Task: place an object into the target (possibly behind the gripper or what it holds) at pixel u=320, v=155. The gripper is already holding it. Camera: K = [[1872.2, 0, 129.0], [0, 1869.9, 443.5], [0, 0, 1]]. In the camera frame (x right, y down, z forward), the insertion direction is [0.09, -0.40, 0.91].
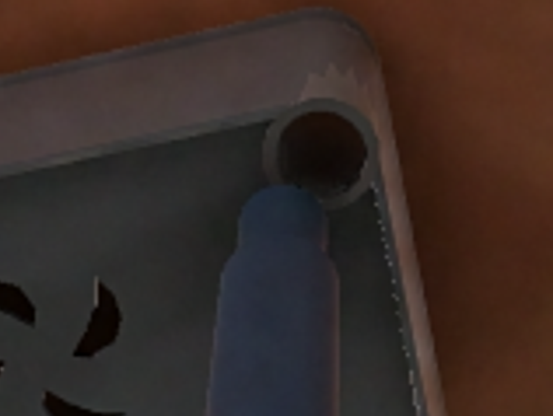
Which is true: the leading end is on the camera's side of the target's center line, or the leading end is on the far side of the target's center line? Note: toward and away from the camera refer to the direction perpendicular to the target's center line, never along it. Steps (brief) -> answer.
Leading end at (283, 224), target at (320, 155)
Gap along the axis ≈ 2.7 mm
Pushed straight in, it lands at (283, 218)
Its miss has a component of 63.5 px away from the camera
Scale that way ≈ 6.78 px/mm
Offset = 63.5 / 6.78 = 9.4 mm
Answer: Far side

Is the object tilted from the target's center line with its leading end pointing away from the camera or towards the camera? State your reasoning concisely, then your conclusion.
Leading end at (283, 224)
30 mm back along its center line: (276, 331)
If it were straight, that would be at (280, 293)
The difference has a component of 39.7 px away from the camera
At about 7.32 px/mm, that's 39.7 / 7.32 = 5.4 mm
Its rear end leans asin(5.4 / 30) = 10° that way, so its leading end points towards the camera
Answer: Towards

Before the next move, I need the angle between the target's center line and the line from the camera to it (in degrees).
15

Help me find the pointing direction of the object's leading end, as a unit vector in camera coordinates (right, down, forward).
[0.10, -0.56, 0.82]

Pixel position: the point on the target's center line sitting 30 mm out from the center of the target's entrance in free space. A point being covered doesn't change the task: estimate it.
(322, 217)
